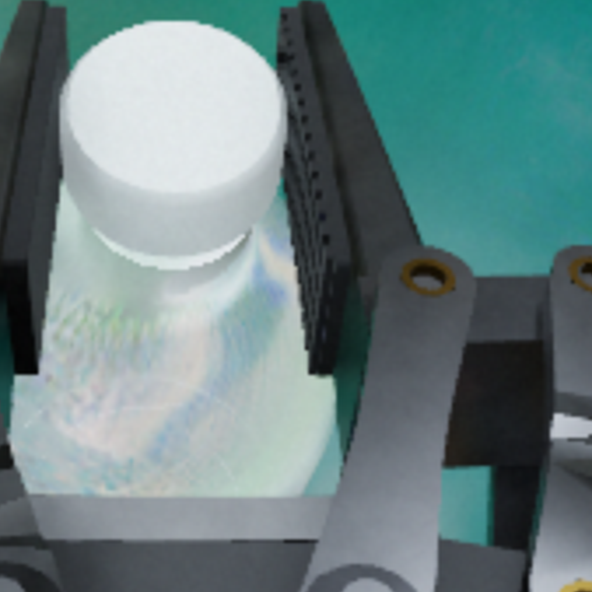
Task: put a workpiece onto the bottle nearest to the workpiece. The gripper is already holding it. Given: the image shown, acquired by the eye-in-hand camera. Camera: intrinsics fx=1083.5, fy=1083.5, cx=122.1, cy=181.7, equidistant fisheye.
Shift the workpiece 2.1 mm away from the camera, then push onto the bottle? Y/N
No. Swing the workpiece's rear end 4 degrees away from the camera, pivoting on its leading end. Then make that move, and push it straight on.

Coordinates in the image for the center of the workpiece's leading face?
(171, 163)

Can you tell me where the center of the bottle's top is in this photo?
(170, 195)

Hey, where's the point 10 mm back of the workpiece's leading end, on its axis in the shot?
(172, 128)

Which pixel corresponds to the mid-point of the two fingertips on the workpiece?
(172, 58)

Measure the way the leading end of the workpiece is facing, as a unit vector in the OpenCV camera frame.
[0.02, 0.53, 0.85]

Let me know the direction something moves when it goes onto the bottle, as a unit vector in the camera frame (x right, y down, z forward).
[0.01, 0.59, 0.81]

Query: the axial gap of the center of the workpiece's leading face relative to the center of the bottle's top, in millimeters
12.2

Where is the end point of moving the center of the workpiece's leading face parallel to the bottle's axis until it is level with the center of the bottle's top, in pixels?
(170, 205)
